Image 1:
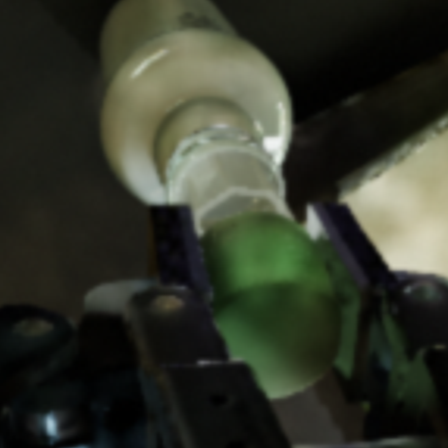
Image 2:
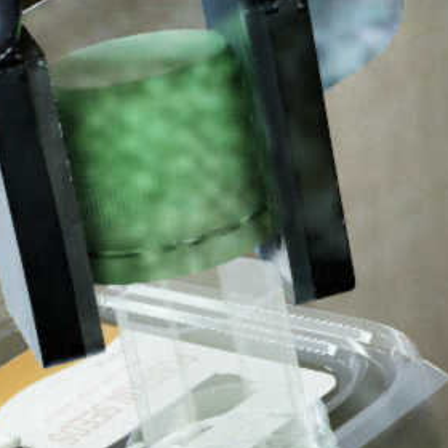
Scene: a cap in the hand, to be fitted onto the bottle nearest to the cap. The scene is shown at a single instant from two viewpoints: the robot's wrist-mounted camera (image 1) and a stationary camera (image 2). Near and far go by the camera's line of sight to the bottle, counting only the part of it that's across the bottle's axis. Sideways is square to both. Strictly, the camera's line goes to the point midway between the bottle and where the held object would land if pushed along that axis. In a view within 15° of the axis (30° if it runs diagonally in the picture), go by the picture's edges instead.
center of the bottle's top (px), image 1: (242, 236)
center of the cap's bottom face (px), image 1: (251, 269)
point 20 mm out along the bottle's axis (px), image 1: (262, 286)
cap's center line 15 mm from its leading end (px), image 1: (264, 317)
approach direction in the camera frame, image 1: [0.00, -0.31, 0.95]
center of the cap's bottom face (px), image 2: (169, 246)
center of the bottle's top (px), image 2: (197, 293)
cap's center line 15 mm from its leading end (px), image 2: (143, 124)
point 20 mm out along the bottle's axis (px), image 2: (163, 135)
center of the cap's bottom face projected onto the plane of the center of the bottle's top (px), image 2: (177, 282)
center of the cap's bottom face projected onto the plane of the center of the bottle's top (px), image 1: (247, 258)
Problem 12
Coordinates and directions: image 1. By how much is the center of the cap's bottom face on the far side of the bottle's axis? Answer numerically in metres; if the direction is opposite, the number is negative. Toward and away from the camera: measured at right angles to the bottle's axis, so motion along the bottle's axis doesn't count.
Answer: 0.0047
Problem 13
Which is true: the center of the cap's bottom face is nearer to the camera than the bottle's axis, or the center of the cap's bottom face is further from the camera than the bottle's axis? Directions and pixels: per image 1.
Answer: further
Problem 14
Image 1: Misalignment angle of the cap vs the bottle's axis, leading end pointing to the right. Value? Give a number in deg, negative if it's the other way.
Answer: 3
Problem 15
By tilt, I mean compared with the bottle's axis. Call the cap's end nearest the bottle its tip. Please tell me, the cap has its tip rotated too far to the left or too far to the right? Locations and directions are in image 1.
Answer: Too far to the right.
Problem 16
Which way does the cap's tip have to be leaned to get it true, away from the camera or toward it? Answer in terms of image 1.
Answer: Away
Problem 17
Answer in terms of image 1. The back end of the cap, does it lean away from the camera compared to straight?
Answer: Yes
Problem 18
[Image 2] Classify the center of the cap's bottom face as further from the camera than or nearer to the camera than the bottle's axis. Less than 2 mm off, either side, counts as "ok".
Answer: further
